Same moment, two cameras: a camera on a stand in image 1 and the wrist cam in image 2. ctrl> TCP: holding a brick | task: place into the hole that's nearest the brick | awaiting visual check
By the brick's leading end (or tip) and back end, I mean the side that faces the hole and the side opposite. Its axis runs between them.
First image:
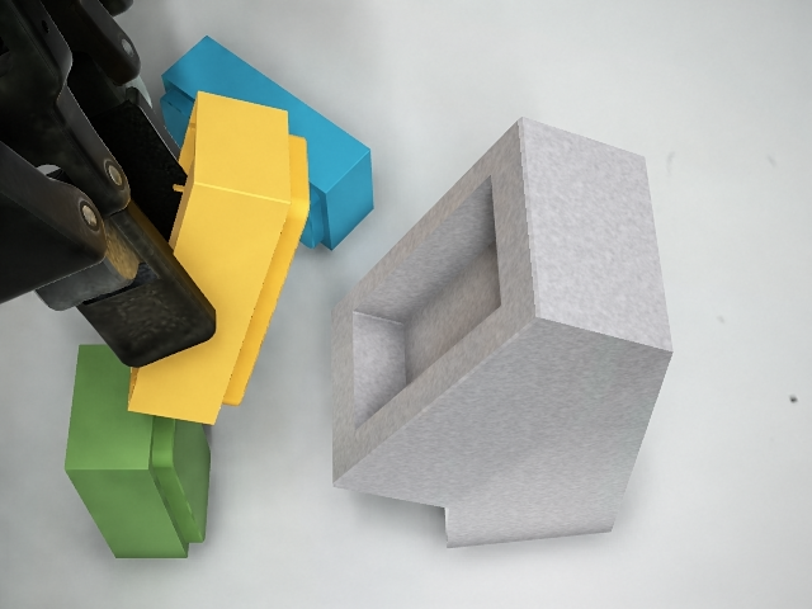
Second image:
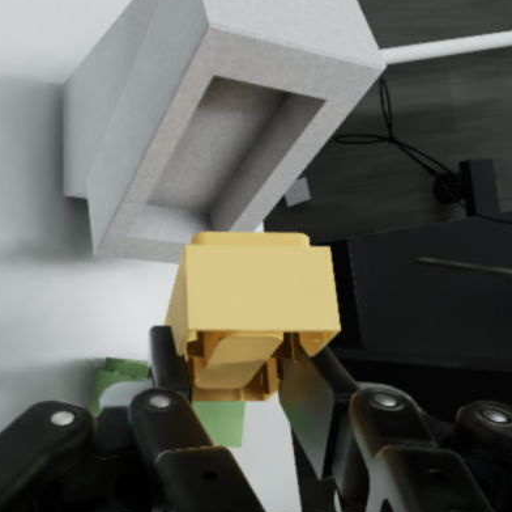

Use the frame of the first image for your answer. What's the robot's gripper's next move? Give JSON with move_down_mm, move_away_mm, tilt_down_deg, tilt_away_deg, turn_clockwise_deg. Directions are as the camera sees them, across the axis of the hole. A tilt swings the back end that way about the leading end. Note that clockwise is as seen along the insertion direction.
{"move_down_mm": -0.9, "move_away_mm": -3.6, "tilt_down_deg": -3, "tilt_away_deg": -10, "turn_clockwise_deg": 17}
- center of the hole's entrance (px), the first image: [419, 308]
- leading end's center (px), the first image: [271, 276]
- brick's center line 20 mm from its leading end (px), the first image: [179, 258]
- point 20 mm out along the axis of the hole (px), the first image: [339, 288]
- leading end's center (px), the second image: [228, 284]
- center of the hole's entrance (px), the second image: [215, 175]
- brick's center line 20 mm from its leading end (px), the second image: [233, 357]
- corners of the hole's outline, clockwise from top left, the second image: [213, 74], [327, 100], [216, 247], [126, 236]
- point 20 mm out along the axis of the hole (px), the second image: [228, 232]
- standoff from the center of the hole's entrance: 34.6 mm
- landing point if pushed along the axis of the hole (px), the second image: [206, 183]
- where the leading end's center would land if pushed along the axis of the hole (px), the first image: [411, 310]
